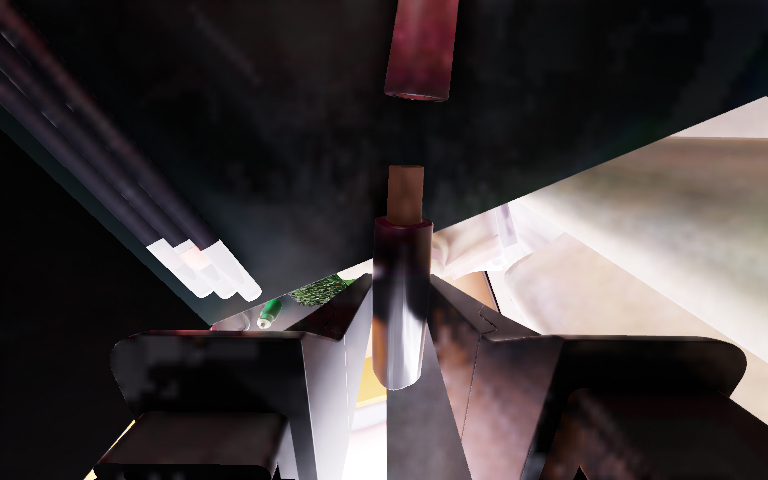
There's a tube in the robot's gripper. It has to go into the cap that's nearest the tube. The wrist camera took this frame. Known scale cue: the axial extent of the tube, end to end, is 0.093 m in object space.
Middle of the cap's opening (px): [415, 97]
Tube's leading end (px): [406, 165]
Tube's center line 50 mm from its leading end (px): [400, 293]
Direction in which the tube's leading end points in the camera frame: [0.02, -0.93, -0.36]
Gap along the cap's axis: 19.9 mm
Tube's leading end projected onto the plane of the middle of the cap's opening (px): [416, 97]
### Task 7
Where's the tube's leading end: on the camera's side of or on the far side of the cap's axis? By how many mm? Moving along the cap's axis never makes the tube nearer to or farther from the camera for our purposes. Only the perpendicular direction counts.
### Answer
Unclear from this view: probably between 11.0 mm to the camera's side and 2.0 mm to the far side. A closer look or another angle would help.
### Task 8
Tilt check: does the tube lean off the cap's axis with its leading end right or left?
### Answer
Left
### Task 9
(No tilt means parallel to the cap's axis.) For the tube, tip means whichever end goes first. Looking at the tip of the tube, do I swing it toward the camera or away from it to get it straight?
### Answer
Toward
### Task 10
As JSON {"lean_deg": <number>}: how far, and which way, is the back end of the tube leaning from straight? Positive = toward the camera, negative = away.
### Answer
{"lean_deg": 5}
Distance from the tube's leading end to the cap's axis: 0.3 mm
